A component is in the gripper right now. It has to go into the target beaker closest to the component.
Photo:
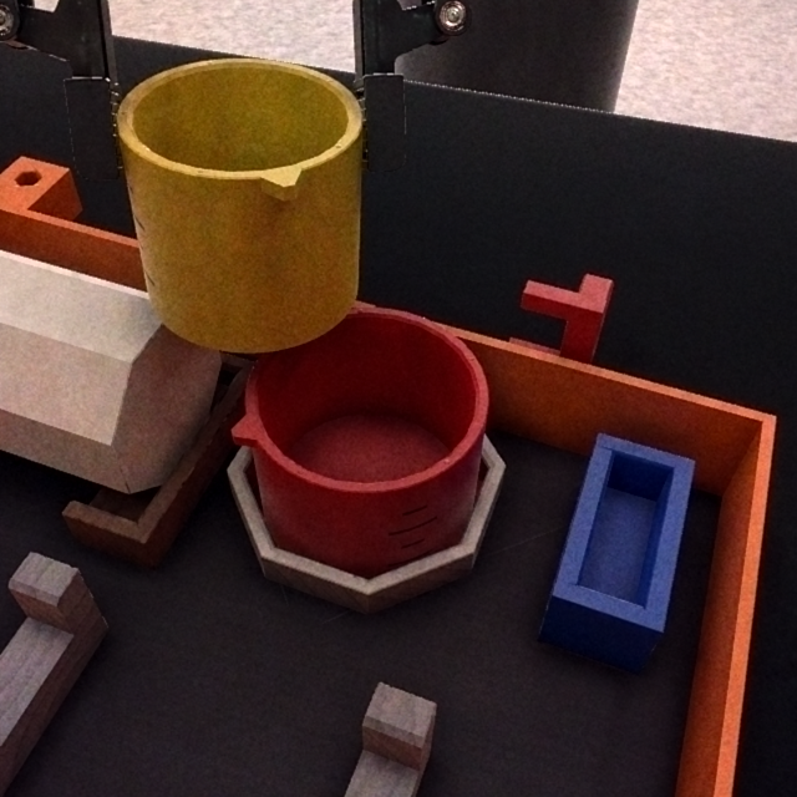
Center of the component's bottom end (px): (254, 284)
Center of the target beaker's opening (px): (367, 390)
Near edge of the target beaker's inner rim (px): (379, 482)
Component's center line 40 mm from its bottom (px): (242, 126)
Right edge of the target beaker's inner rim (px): (476, 382)
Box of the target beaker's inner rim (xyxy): [256, 313, 478, 482]
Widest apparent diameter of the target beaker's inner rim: 222 px
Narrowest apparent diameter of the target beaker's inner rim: 168 px
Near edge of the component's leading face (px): (256, 354)
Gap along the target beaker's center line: 13.7 mm
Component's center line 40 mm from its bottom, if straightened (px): (233, 133)
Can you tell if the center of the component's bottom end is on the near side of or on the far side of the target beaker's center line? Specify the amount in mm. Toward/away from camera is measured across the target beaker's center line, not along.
Far side, 23.6 mm
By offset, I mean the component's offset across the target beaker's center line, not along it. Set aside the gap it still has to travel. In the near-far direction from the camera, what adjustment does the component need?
Move it nearer the camera.
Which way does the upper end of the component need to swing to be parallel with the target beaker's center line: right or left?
Left
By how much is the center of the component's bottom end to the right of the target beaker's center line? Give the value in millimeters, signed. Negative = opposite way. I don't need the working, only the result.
-23.9
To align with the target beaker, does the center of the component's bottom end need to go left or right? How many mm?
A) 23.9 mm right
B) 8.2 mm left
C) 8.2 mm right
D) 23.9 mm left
A
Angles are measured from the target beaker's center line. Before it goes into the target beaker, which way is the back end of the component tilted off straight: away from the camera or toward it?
The back end is tilted 4° away from the camera.
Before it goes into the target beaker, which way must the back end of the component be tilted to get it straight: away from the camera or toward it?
The back end must be tilted 4° toward the camera.
